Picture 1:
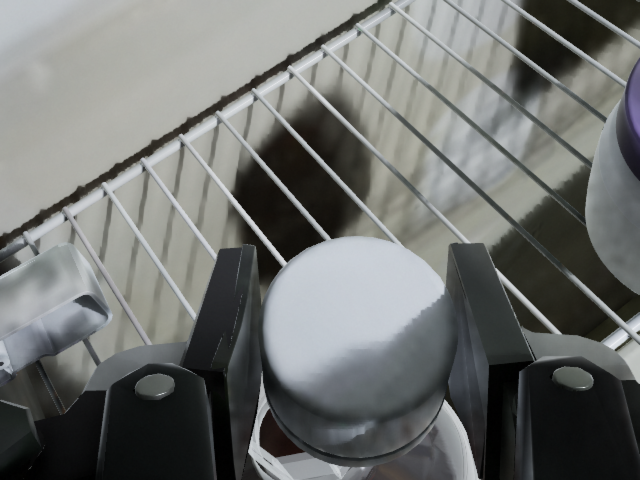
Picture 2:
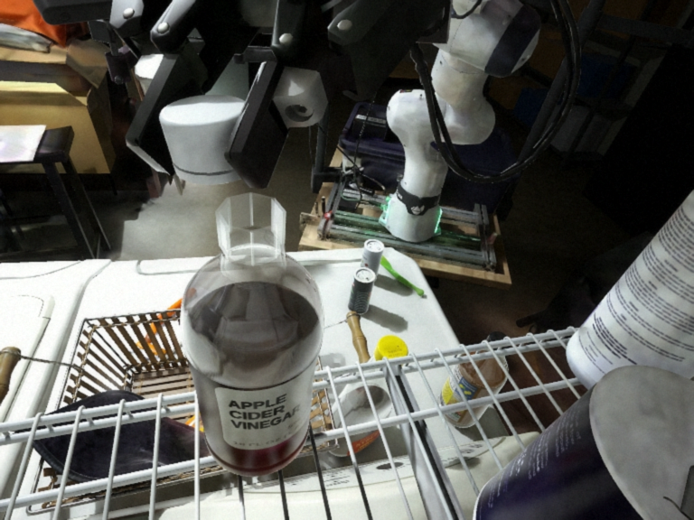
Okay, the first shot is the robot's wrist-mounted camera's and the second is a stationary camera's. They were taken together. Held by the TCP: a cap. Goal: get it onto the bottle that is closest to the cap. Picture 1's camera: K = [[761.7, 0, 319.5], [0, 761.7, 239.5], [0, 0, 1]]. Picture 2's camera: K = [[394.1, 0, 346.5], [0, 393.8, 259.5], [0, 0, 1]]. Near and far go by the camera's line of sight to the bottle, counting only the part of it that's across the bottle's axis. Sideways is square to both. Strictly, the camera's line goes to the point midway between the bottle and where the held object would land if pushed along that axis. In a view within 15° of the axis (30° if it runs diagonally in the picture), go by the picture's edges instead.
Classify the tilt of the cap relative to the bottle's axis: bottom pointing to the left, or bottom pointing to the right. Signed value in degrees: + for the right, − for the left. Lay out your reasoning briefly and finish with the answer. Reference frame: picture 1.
Bottom at [354, 373]
20 mm back along its center line: [353, 322]
If it were straight, that would be at [337, 325]
The difference has a component of 15.4 px to the right
At about 6.73 px/mm, that's 15.4 / 6.73 = 2.3 mm
Its upper end leans asin(2.3 / 20) = 7° that way, so its bottom points to the left
Answer: -7
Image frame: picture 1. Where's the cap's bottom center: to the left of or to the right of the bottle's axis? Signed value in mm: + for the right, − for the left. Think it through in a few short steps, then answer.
Bottom at [354, 373], bottle at [292, 396]
Gap along the axis ≈ 15.2 mm
Pushed straight on, it lands at [365, 403]
Its miss has a component of 62.9 px to the right
Scale that way ≈ 5.29 px/mm
Offset = 62.9 / 5.29 = 11.9 mm
Answer: 11.9
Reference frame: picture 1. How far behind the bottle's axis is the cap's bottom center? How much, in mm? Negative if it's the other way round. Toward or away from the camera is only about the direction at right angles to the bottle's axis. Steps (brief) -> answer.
Picture 1: bottom at [354, 373], bottle at [292, 396]
Picture 2: bottom at [219, 163], bottle at [251, 211]
Let g be the gap along the axis, d the offset away from picture 1's camera, and s the offset to the right in picture 1
s ≈ 11.9 mm
In picture 1 it looks -2.2 mm out along the axis: 0.38 g + 0.92 d - 0.1 s = -2.2
In picture 2 it looks 17.5 mm out along the axis: 0.82 g - 0.57 d + 0.07 s = 17.5
Solving: g = 15.2 mm, d = -7.4 mm
Answer: -7.4
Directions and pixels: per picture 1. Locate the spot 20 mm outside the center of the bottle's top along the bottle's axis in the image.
[269, 357]
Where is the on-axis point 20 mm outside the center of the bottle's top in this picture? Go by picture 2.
[249, 164]
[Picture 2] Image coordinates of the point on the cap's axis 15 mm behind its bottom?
[210, 124]
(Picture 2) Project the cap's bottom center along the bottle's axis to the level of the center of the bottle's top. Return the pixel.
[222, 198]
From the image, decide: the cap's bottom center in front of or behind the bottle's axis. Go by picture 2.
behind
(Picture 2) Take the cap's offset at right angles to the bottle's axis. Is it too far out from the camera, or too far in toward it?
Too far out from the camera, 9.2 mm.
